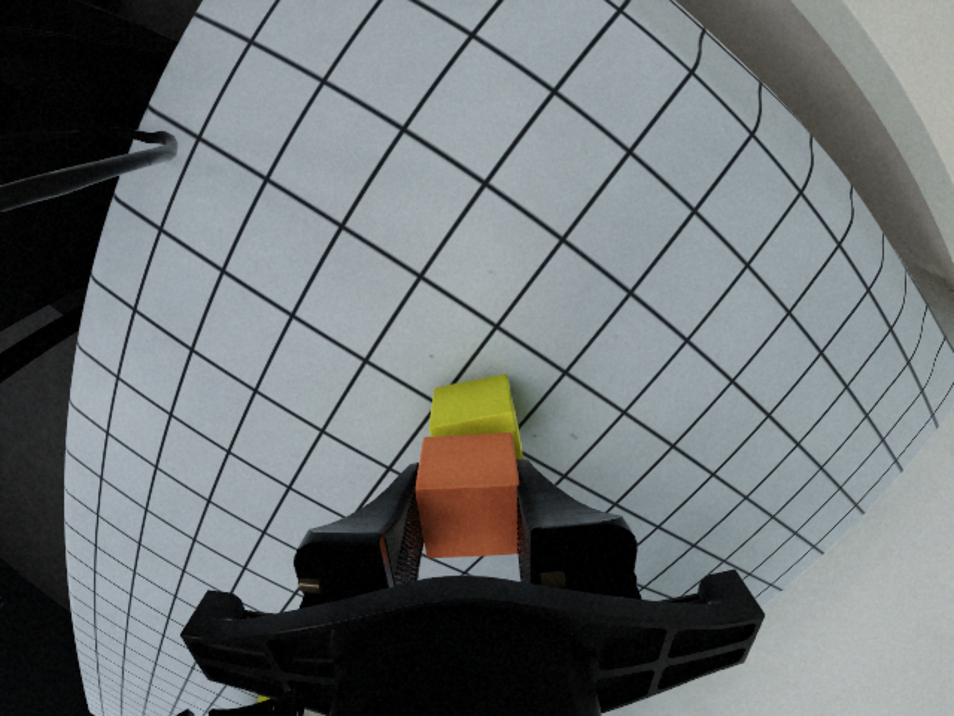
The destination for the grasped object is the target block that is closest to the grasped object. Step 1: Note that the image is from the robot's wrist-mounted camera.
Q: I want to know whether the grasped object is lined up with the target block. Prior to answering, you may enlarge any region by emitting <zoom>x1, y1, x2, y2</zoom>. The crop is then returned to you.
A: <zoom>360, 390, 540, 570</zoom>
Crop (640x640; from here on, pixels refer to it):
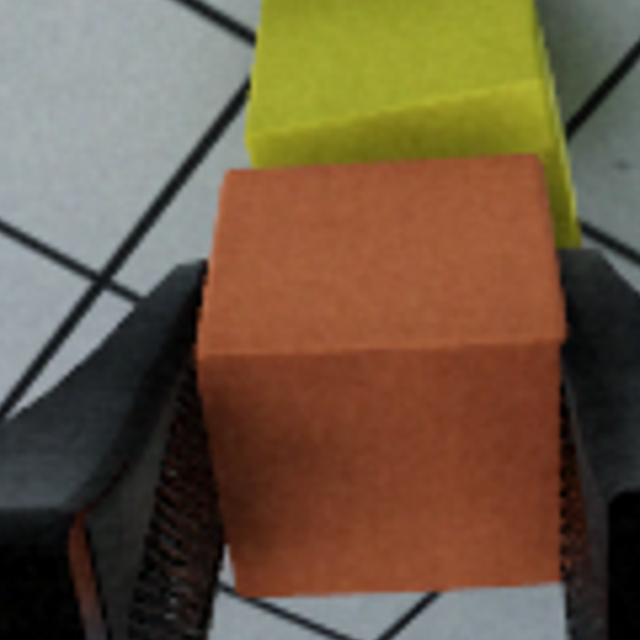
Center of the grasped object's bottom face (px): (391, 282)
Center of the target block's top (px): (424, 233)
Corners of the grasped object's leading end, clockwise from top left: (222, 165), (541, 148), (547, 385), (255, 400)
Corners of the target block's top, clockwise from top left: (239, 137), (546, 79), (596, 318), (315, 368)
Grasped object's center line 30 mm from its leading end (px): (392, 459)
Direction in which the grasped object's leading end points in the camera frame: [-0.01, -0.39, 0.92]
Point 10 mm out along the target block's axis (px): (427, 287)
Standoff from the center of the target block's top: 0.45 cm
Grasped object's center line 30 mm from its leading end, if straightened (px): (393, 466)
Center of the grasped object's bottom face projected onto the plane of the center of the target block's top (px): (391, 258)

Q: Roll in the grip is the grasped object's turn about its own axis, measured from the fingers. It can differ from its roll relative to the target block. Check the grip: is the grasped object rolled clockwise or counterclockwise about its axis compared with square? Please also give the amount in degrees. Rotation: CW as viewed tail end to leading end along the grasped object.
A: 0°

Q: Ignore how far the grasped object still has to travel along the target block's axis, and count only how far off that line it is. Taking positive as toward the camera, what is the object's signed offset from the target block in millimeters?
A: -3.5 mm

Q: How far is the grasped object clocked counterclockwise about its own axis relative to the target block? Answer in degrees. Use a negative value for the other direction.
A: -9

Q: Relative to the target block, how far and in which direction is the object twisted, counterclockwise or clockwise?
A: It's twisted 9° clockwise.

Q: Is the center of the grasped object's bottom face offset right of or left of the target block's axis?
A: Left

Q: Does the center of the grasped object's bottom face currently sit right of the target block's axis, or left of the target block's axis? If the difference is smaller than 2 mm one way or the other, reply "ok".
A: Left
